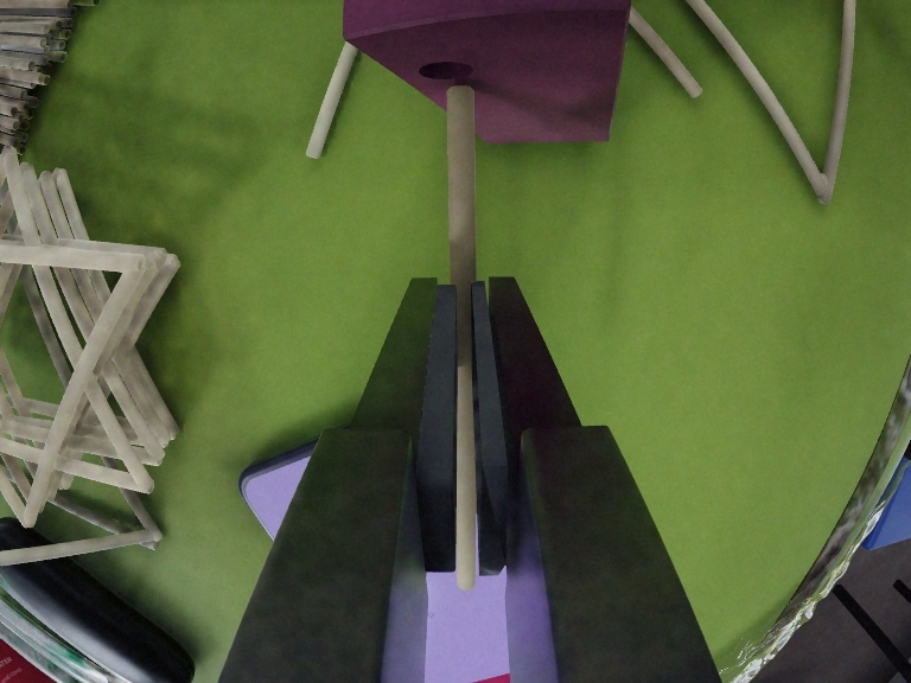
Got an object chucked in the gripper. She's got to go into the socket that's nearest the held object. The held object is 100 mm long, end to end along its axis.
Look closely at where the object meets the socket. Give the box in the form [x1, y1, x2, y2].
[360, 20, 640, 300]
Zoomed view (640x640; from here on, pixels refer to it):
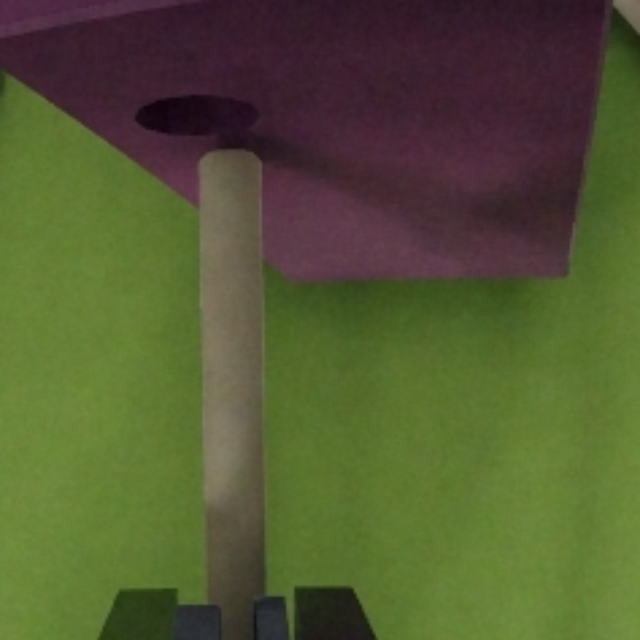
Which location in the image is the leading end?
(229, 154)
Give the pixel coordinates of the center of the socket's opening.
(197, 116)
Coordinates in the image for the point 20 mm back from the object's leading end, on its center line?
(234, 441)
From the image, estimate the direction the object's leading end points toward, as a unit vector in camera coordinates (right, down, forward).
[-0.02, -0.95, -0.32]
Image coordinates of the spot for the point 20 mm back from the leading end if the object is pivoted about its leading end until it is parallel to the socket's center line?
(235, 441)
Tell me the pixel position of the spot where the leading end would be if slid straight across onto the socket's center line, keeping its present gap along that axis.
(197, 133)
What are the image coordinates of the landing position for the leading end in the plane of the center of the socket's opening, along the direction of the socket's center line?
(229, 137)
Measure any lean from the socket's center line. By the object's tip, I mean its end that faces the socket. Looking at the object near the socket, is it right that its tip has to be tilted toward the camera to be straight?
No
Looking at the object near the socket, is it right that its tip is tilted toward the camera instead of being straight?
Yes
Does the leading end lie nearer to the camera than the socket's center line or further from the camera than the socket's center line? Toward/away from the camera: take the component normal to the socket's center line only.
Further
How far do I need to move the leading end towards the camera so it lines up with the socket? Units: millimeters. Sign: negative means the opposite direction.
4.7
